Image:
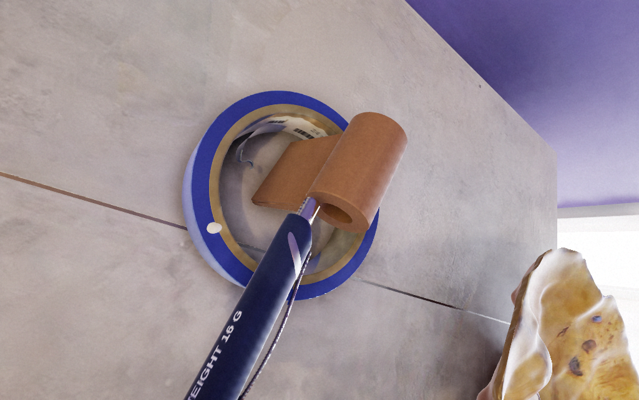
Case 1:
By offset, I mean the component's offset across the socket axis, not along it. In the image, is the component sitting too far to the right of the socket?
No
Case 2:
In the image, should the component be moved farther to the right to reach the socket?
Yes
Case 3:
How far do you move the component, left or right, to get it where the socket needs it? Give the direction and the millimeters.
9.3 mm right
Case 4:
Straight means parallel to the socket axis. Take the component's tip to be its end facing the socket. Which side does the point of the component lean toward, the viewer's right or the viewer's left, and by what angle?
The viewer's left, 3°
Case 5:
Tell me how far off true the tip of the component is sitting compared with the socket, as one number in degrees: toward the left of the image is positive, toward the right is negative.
3°
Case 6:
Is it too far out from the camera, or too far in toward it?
Too far in toward the camera, 4.9 mm.
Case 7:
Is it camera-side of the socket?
Yes.
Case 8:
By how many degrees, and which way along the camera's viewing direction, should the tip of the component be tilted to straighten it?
7° toward the camera
